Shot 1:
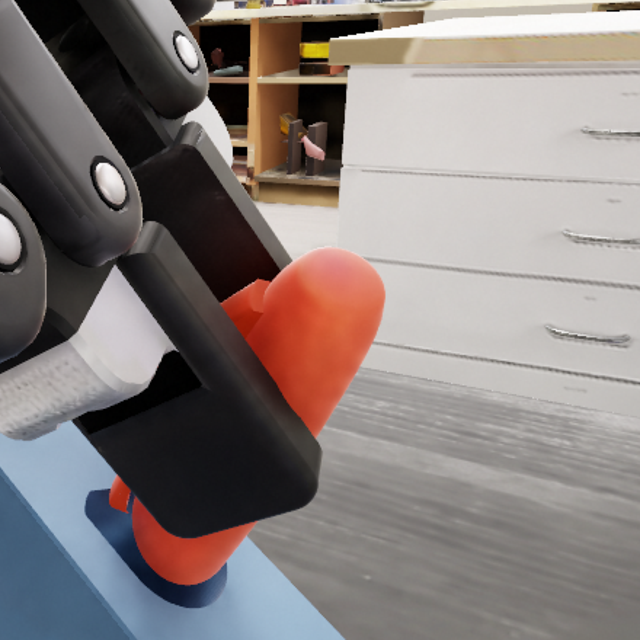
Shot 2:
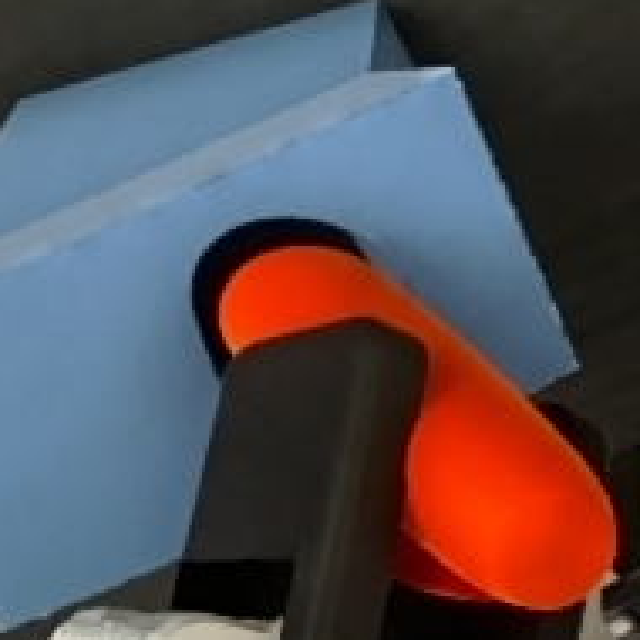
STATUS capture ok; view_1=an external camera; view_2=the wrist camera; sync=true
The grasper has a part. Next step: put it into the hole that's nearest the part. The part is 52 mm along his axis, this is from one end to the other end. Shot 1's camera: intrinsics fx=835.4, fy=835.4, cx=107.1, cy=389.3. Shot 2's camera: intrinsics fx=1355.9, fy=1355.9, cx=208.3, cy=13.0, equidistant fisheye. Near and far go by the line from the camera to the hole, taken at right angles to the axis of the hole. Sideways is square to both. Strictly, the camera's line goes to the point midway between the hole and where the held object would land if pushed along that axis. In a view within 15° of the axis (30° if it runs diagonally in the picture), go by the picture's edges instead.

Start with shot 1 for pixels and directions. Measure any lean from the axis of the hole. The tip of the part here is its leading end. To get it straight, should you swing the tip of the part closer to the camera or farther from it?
closer
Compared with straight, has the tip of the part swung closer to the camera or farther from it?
farther
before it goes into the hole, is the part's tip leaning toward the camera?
no
